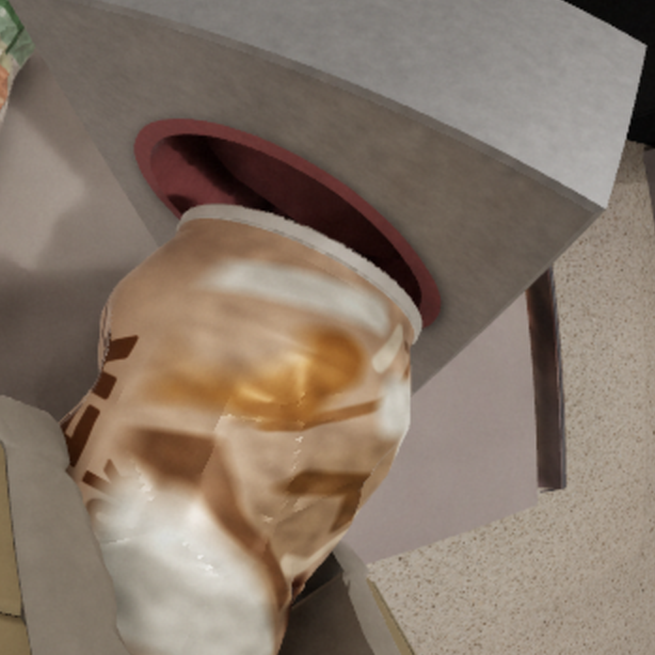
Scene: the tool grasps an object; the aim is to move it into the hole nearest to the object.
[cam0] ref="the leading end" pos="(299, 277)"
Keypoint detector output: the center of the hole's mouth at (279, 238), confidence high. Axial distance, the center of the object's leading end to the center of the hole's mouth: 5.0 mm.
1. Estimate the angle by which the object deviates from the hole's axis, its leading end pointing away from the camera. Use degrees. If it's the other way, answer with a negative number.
1

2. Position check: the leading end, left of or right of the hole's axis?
Right

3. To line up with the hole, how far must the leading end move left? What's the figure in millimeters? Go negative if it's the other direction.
8

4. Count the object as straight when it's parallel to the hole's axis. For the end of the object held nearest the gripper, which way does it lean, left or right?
right

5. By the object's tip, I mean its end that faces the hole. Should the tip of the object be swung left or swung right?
It should be swung right.
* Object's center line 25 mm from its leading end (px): (247, 385)
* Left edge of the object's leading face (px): (182, 220)
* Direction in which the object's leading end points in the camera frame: [0.42, -0.88, 0.19]
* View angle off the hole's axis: 70 deg
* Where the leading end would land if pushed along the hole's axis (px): (310, 258)
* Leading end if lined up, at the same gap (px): (267, 257)
